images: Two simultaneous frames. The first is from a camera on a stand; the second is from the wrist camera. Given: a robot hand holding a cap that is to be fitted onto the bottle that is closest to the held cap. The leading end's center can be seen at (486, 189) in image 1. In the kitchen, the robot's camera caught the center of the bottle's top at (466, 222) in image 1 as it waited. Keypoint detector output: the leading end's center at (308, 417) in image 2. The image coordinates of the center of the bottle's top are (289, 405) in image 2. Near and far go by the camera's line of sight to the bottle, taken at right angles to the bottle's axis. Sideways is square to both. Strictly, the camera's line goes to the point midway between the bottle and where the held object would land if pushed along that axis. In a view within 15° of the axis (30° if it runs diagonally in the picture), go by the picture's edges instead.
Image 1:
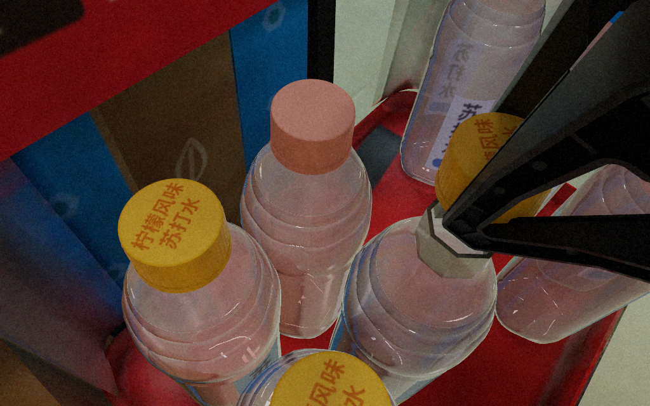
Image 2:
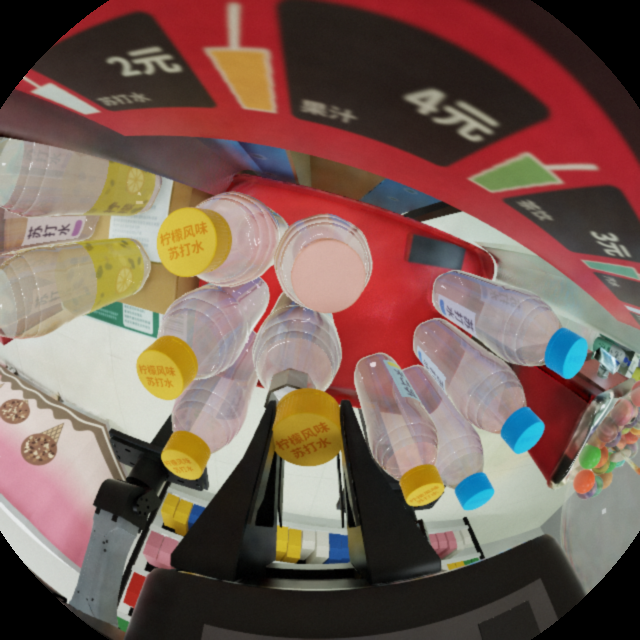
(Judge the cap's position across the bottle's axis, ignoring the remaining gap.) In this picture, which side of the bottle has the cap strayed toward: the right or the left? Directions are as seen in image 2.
It has strayed toward the right.

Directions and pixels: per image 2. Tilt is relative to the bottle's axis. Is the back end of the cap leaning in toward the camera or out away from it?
toward

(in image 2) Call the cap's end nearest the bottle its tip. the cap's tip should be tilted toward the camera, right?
yes
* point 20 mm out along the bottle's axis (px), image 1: (490, 187)
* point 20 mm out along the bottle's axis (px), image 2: (286, 433)
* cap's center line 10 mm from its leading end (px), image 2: (307, 429)
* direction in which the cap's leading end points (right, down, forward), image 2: [-0.01, -0.23, 0.97]
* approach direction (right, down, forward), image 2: [-0.02, -0.30, 0.95]
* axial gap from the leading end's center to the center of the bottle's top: 7.4 mm
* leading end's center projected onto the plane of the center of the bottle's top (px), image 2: (308, 407)
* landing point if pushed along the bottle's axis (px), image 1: (477, 202)

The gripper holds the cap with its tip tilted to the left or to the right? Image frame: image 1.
The tip is tilted to the right.

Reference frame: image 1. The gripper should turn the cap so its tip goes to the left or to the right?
So the tip goes to the left.
